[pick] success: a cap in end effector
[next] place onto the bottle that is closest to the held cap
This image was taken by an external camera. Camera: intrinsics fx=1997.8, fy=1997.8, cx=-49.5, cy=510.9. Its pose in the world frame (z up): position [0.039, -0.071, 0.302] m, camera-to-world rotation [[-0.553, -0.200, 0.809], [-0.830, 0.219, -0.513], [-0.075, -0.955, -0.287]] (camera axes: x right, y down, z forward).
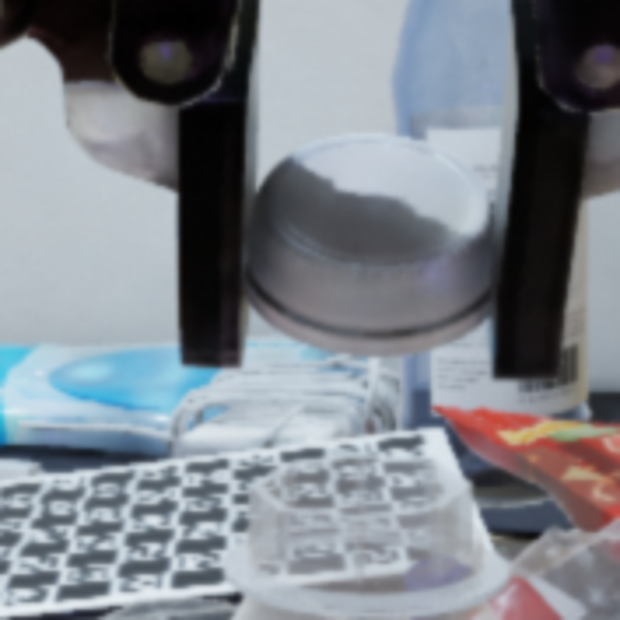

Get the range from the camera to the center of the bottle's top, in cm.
22.5 cm
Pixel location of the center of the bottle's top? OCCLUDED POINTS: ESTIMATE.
[359, 483]
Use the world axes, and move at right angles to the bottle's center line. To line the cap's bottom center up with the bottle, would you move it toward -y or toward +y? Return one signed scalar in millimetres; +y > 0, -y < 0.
12
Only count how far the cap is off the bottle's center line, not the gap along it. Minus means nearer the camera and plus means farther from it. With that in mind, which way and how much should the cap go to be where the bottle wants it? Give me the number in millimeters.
-15 mm
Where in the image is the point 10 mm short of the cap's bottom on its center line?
[374, 208]
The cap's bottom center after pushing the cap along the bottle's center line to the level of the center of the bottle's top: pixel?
[373, 447]
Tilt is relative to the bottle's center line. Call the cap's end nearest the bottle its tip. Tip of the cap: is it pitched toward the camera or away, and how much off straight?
Away, 31°
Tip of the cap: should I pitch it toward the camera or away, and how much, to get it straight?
Toward, 31°
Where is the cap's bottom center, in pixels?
[370, 276]
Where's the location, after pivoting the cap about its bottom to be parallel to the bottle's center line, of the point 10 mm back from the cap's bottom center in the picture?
[369, 188]
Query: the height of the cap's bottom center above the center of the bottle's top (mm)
20
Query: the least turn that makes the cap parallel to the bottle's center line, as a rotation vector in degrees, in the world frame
[20, 25, 0]
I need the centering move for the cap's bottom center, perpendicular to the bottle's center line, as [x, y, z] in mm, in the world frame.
[-9.4, 11.5, 0.0]
